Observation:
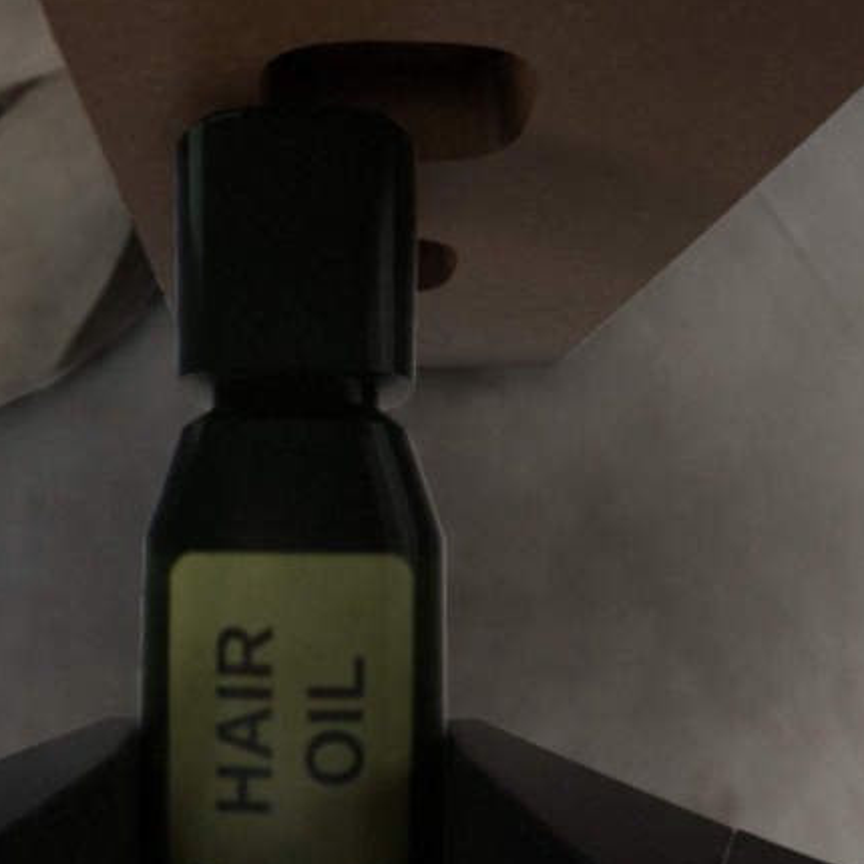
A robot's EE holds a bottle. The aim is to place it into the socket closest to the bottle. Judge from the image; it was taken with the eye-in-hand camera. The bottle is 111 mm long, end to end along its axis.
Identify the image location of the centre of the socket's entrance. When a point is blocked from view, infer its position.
(395, 107)
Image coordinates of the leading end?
(297, 147)
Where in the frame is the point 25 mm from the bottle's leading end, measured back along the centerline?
(296, 395)
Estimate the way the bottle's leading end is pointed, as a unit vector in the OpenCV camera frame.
[0.01, -0.99, 0.12]
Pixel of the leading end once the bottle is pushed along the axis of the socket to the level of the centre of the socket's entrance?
(297, 136)
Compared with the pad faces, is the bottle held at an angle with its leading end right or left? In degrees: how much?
0 degrees
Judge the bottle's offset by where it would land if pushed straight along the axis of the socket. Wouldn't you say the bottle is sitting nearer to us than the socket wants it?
No
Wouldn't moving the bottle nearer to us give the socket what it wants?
Yes
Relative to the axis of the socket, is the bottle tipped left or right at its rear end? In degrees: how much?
0 degrees
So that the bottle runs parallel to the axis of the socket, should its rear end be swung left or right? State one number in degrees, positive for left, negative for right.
0
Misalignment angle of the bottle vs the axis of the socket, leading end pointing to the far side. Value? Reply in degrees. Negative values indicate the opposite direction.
0
